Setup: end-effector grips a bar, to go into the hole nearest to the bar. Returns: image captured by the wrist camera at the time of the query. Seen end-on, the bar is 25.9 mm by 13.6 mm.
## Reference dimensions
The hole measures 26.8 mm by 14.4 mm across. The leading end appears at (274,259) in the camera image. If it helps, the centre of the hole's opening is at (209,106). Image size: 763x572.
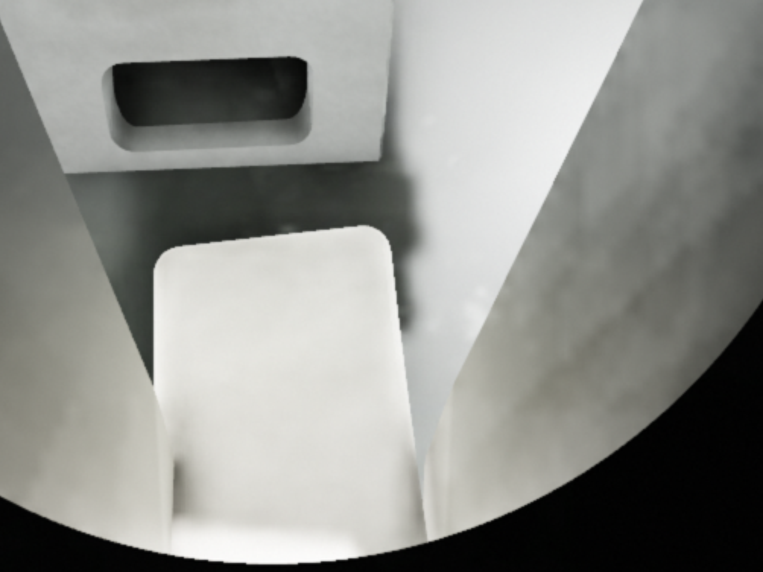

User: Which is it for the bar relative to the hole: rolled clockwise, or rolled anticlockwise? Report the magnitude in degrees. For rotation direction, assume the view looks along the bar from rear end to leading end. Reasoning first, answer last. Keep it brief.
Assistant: Across its leading end, its midline runs from (166,272) to (383,246)
Matched to the hole, that would run from (164,265) to (383,253)
So it's rolled about 7° anticlockwise
So: Anticlockwise, 7 deg
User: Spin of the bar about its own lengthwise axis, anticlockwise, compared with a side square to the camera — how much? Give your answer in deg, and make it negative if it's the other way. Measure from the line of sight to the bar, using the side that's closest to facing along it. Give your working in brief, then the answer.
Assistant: Across its leading end, its midline runs from (166,272) to (383,246)
Square to the camera, that would run from (164,266) to (383,251)
So it's rolled about 5° anticlockwise
So: +5
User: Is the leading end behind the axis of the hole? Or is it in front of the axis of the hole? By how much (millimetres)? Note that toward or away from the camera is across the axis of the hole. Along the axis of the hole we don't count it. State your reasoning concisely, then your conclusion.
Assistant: Leading end at (274,259), hole at (209,106)
Gap along the axis ≈ 28.1 mm
Pushed straight in, it lands at (264,93)
Its miss has a component of 11.5 px toward the viewer
Scale that way ≈ 6.25 px/mm
Offset = 11.5 / 6.25 = 1.8 mm
So: In front, 1.8 mm
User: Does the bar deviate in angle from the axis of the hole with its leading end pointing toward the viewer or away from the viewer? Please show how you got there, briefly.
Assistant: If it were straight, the bar would be seen about 48° from end-on
It's seen about 56° from end-on
Its rear end leans 56 - 48 = 8° away from the viewer, so its leading end points toward the viewer
So: Toward
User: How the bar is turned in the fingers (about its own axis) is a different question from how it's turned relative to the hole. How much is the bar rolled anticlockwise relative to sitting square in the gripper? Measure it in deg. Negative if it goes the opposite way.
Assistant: +7
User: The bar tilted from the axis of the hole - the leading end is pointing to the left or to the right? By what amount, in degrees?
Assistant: Left, 1 deg
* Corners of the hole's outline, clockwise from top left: (95,63), (313,55), (312,144), (113,152)
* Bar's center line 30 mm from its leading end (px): (291,513)
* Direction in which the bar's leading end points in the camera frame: [-0.07, -0.89, 0.46]
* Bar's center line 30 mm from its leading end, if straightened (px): (287,495)
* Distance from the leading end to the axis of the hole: 7.3 mm
